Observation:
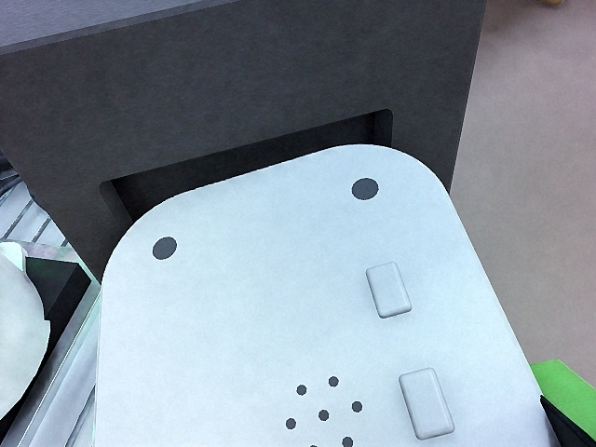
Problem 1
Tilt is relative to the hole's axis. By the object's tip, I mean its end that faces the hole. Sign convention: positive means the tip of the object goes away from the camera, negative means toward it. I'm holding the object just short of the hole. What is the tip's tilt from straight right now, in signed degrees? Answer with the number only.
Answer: -5
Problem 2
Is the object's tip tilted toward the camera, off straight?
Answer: Yes.
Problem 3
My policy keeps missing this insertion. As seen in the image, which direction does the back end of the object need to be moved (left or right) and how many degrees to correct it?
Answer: Right, 6 degrees
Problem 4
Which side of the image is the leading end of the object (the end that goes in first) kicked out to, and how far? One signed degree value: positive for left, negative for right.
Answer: -6°
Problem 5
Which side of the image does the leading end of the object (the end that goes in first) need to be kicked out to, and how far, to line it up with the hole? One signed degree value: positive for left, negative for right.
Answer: 6°
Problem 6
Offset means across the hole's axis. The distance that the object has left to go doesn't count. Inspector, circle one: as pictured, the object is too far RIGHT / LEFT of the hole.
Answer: Right
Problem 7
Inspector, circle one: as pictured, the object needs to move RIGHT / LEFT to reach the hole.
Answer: Left
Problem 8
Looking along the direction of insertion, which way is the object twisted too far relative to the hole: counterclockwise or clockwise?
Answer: counterclockwise
